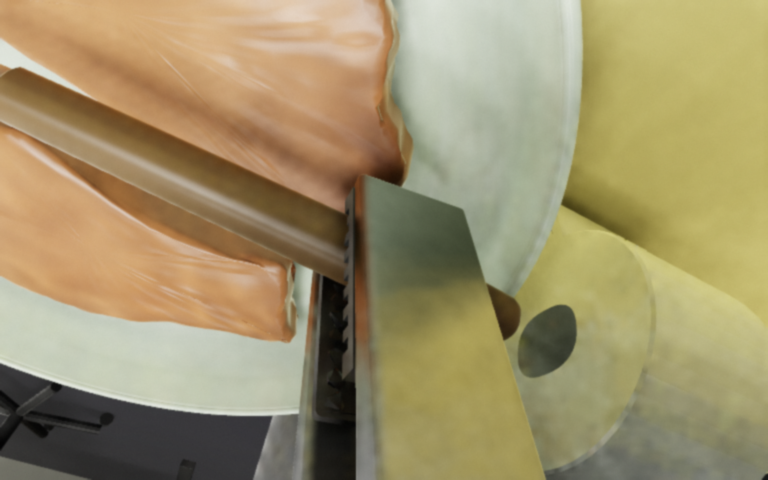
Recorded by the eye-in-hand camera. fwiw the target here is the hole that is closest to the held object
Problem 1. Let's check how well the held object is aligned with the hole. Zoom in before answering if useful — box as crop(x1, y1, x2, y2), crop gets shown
crop(220, 120, 580, 480)
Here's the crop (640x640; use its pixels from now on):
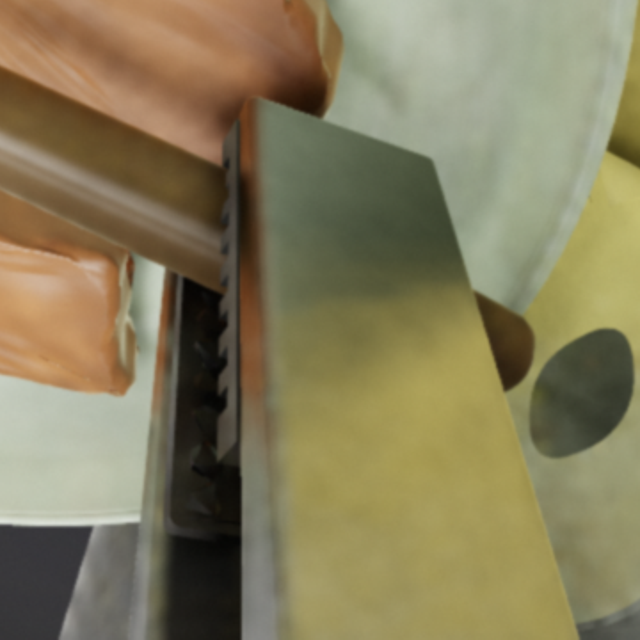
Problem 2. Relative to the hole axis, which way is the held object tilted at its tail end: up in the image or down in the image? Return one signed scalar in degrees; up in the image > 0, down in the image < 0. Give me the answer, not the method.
0
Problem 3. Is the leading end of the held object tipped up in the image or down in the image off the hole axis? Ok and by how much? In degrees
0°
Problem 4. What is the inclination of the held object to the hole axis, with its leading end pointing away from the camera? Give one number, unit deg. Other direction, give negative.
0
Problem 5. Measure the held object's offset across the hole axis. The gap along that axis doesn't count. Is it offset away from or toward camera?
Away
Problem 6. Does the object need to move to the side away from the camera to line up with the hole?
No
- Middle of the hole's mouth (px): (578, 392)
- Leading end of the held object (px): (513, 366)
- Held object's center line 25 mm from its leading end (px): (334, 284)
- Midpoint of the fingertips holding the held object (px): (295, 204)
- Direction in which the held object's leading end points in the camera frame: [0.88, 0.41, 0.22]
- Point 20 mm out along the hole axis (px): (439, 331)
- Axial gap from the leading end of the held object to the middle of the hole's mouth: 0.8 cm
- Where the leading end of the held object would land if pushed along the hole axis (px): (569, 390)
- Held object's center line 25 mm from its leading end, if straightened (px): (333, 286)
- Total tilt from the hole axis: 1°
